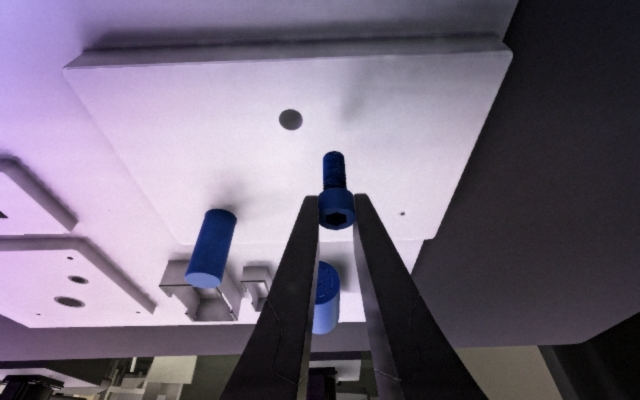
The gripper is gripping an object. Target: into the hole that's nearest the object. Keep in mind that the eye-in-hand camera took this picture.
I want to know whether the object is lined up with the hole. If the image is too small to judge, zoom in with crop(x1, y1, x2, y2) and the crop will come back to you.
crop(240, 90, 420, 270)
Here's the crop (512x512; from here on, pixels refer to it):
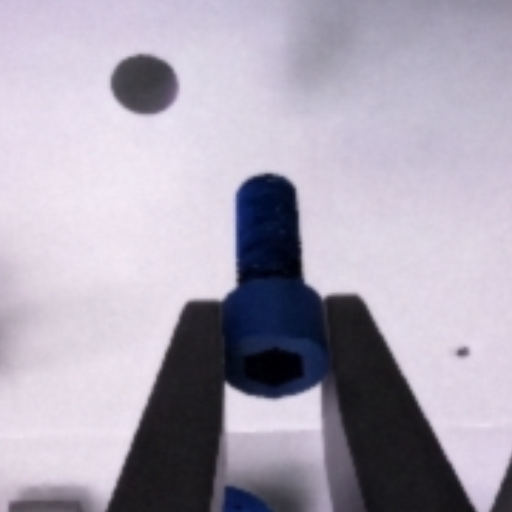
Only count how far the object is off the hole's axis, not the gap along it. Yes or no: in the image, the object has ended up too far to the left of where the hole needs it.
No
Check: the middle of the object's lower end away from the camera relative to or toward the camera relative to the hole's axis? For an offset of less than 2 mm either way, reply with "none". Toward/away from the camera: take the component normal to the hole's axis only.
away
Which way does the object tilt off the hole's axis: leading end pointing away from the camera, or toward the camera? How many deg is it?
2.8 degrees toward
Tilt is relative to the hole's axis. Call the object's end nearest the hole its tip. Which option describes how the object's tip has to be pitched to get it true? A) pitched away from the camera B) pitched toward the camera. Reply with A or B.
A
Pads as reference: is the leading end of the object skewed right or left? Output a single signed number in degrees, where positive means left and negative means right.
-0.8
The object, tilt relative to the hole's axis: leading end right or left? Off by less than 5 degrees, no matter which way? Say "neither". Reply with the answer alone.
neither
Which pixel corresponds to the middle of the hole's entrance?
(145, 85)
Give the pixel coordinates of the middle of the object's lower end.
(265, 194)
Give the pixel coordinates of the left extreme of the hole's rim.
(111, 84)
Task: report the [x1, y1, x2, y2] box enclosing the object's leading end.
[234, 170, 297, 216]
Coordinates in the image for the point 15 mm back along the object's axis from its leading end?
(270, 278)
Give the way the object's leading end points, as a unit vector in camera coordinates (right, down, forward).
[-0.01, -0.77, 0.64]
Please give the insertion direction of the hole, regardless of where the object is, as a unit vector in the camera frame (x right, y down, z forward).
[-0.01, -0.74, 0.68]
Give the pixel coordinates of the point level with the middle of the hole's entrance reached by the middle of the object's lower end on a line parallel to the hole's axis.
(262, 138)
